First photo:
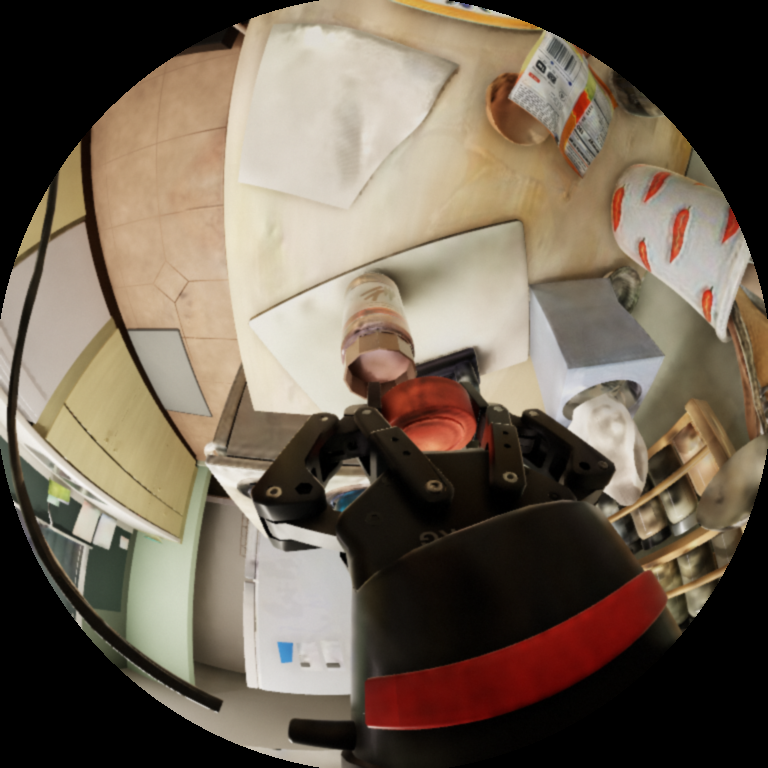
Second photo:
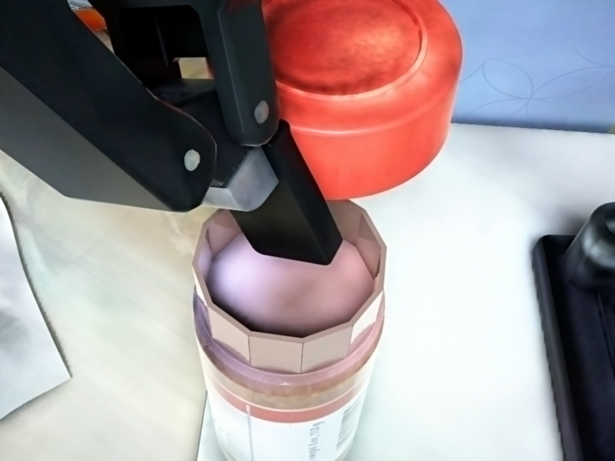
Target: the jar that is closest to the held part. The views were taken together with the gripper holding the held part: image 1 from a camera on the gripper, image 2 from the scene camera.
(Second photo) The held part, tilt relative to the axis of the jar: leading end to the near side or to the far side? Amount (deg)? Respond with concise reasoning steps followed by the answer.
If it were straight, the held part would be seen about 46° from end-on
It's seen about 45° from end-on
Its rear end leans 46 - 45 = 1° to the near side, so its leading end points to the far side
Answer: far side, 1°
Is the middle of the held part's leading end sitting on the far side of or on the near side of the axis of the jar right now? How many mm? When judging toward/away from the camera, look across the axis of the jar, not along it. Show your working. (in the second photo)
The second photo: leading end at (330, 105), jar at (290, 255)
The first photo: leading end at (423, 410), jar at (380, 376)
Let g be the gap along the axis, d the offset away from the second photo's camera, and s the offset to the right in the second photo
s ≈ 7.4 mm
In the second photo it looks 34.9 mm out along the axis: 0.55 g + 0.83 d - 0.03 s = 34.9
In the first photo it looks 22.1 mm out along the axis: 0.7 g - 0.21 d + 0.68 s = 22.1
Solving: g = 30.9 mm, d = 21.8 mm
Answer: far side, 21.8 mm
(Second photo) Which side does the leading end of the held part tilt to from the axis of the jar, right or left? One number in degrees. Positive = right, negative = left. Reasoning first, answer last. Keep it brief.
Leading end at (330, 105)
20 mm back along its center line: (333, 36)
If it were straight, that would be at (336, 35)
The difference has a component of 3.1 px left
At about 4.81 px/mm, that's 3.1 / 4.81 = 0.6 mm
Its rear end leans asin(0.6 / 20) = 2° that way, so its leading end points right
Answer: 2
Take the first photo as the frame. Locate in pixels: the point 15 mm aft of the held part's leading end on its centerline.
(427, 431)
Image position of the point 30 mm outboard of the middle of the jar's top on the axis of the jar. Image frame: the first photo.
(384, 413)
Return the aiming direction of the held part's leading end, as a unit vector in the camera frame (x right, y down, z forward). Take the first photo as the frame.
[-0.05, -0.70, 0.71]
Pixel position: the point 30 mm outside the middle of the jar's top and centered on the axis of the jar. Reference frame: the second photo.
(293, 177)
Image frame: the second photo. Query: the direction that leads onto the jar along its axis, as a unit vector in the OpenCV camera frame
[-0.04, 0.58, 0.81]
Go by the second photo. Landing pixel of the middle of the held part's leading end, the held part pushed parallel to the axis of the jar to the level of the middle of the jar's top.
(323, 189)
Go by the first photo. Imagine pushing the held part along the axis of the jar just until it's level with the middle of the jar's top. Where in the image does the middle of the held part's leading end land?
(415, 373)
